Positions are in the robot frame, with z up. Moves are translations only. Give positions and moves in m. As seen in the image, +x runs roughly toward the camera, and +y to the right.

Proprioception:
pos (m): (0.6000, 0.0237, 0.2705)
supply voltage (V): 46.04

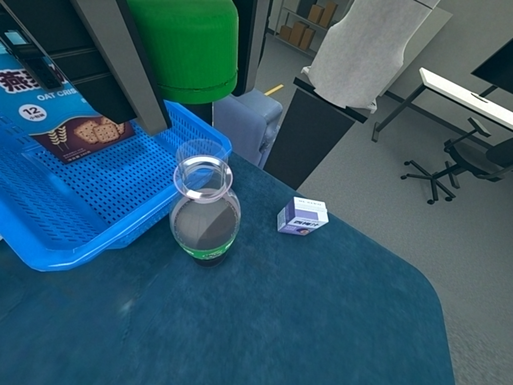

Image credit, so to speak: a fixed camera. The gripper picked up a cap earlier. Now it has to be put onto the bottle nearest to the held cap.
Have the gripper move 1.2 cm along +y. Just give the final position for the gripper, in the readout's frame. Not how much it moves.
(0.6000, 0.0357, 0.2705)
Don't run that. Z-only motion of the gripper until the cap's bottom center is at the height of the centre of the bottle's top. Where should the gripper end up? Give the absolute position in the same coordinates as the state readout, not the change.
(0.6000, 0.0237, 0.2366)
